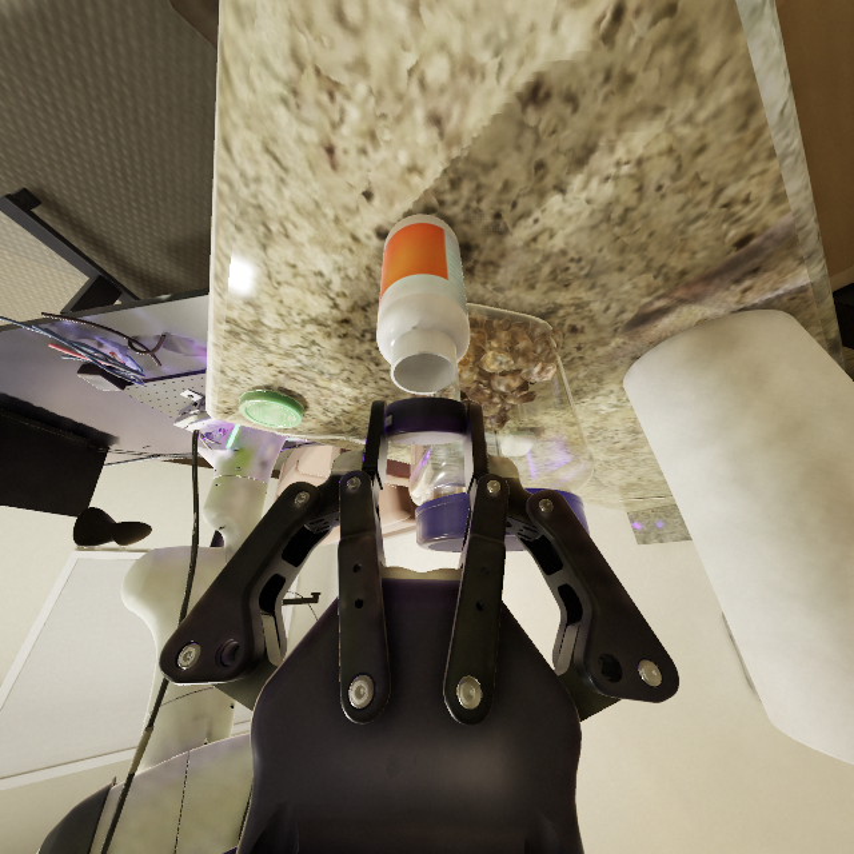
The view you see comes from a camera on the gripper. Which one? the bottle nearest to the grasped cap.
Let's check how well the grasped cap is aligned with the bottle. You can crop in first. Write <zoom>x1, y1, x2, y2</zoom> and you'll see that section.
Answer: <zoom>360, 320, 510, 470</zoom>
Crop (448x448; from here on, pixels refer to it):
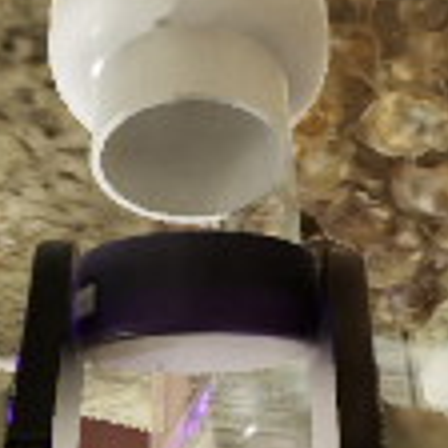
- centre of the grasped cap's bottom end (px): (195, 266)
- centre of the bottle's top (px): (192, 164)
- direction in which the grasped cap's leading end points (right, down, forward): [-0.02, -0.98, 0.22]
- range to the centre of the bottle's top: 14.7 cm
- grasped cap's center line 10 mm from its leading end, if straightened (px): (196, 320)
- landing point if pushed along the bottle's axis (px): (193, 183)
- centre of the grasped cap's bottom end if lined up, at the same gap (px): (193, 249)

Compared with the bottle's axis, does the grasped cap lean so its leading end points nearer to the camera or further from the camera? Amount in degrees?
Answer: nearer, 16°

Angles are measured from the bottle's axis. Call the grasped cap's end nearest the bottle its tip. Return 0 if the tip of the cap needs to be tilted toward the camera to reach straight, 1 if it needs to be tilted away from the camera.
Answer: 1

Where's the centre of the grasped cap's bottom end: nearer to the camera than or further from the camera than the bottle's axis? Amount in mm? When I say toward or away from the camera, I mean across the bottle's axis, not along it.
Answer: further, 5.2 mm

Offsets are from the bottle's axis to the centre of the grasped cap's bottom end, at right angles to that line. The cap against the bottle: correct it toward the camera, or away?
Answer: toward the camera

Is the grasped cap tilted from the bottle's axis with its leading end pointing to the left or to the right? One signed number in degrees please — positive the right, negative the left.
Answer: 0
